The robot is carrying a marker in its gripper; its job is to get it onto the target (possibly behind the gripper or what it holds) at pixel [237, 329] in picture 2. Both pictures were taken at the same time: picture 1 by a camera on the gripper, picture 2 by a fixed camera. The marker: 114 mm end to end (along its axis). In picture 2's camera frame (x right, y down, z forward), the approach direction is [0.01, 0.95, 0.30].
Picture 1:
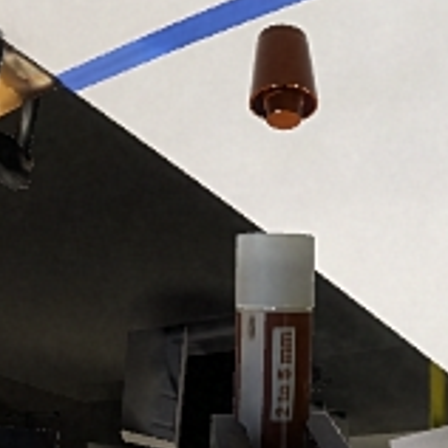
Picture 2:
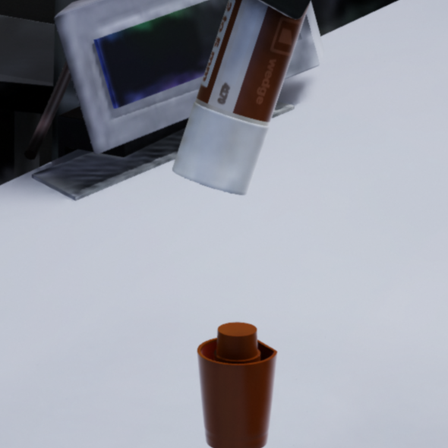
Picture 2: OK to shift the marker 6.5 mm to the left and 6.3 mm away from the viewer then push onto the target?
No. That move goes the wrong way. Tilt the marker's tail end 18° to the left and 11° toward the viewer, pivoting on its leading end. Shift the marker 6.5 mm to the right and 6.3 mm away from the viewer. Then push it straight on.
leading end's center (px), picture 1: [275, 235]
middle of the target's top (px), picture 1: [283, 120]
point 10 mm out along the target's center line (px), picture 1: [284, 152]
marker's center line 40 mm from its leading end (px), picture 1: [271, 408]
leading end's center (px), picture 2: [209, 182]
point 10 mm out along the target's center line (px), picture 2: [237, 288]
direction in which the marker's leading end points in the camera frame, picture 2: [-0.31, 0.94, 0.12]
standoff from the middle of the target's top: 37.6 mm
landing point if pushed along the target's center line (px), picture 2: [208, 338]
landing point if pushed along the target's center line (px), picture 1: [275, 101]
